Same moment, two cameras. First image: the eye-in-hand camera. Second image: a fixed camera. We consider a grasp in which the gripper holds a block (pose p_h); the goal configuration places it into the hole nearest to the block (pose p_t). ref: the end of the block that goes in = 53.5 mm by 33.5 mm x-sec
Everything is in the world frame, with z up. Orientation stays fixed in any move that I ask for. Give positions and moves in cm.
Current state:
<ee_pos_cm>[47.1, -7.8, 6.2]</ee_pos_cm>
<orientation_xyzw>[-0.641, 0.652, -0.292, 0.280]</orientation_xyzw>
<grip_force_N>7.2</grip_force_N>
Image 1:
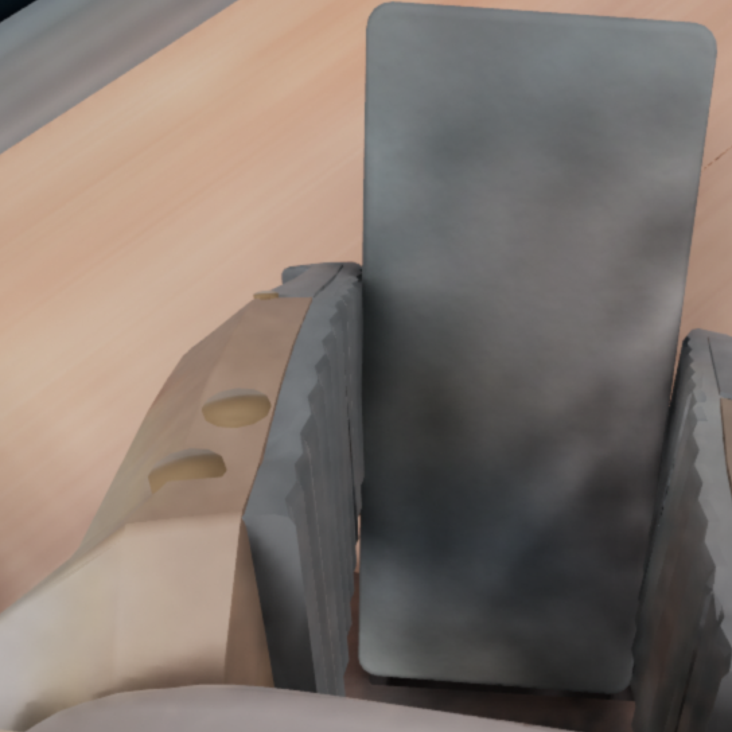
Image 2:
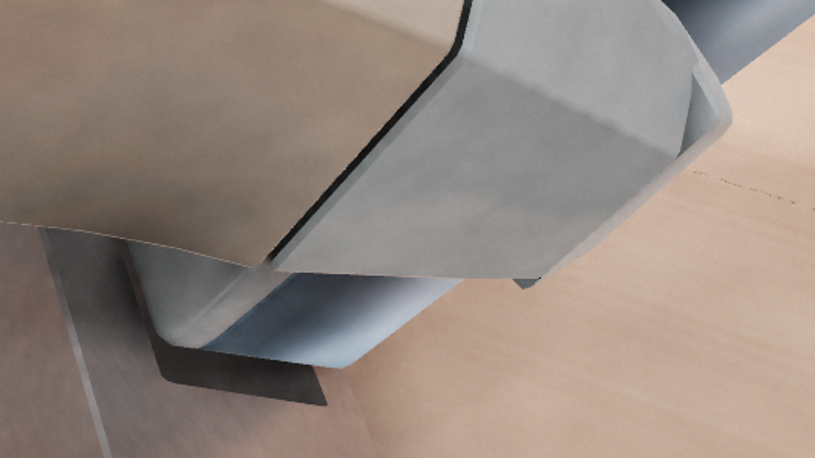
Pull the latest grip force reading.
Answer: 7.2 N
